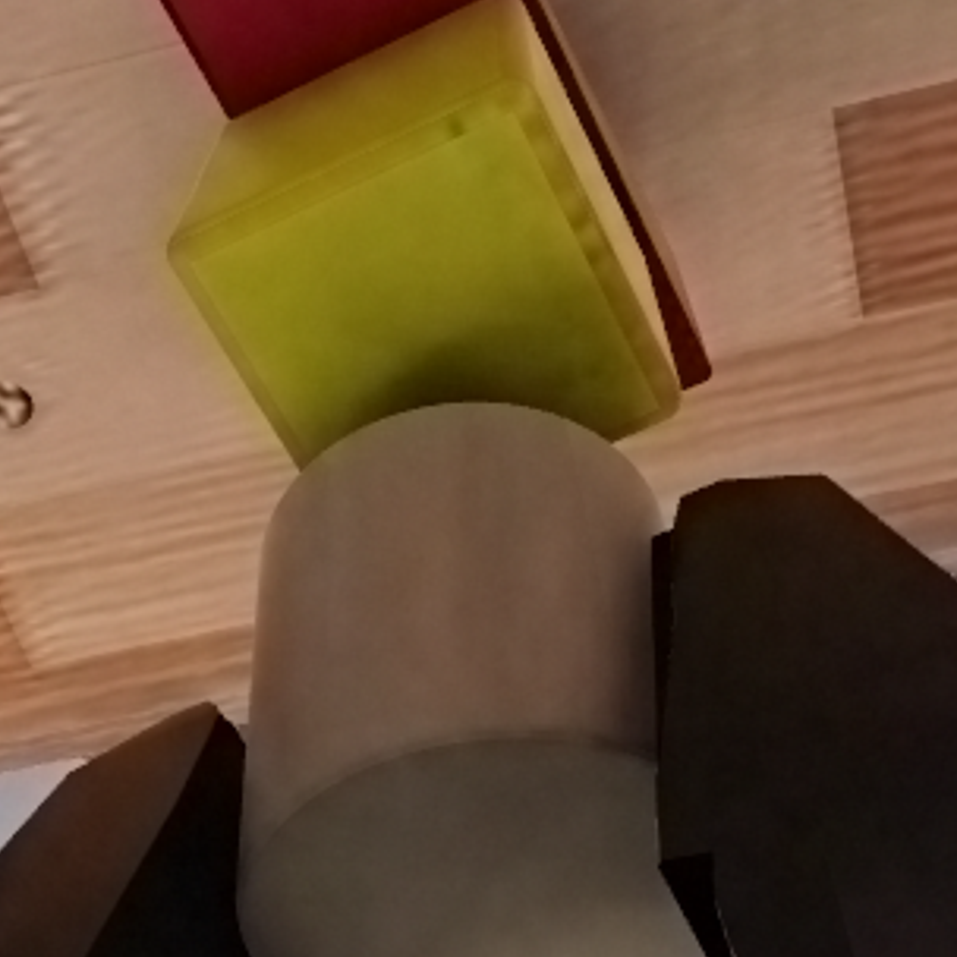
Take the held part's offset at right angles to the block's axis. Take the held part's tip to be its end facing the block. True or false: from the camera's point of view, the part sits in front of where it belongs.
False

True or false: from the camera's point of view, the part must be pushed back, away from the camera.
False

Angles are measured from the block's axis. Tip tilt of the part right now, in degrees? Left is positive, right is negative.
+4°

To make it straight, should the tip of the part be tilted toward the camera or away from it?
The tip should be tilted 6° away from the camera.

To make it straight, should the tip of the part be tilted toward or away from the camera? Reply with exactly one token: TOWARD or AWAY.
AWAY

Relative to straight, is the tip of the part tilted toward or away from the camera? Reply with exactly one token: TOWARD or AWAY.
TOWARD

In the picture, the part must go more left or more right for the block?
More left

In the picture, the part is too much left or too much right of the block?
Too much right

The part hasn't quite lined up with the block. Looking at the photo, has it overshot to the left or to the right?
It has overshot to the right.
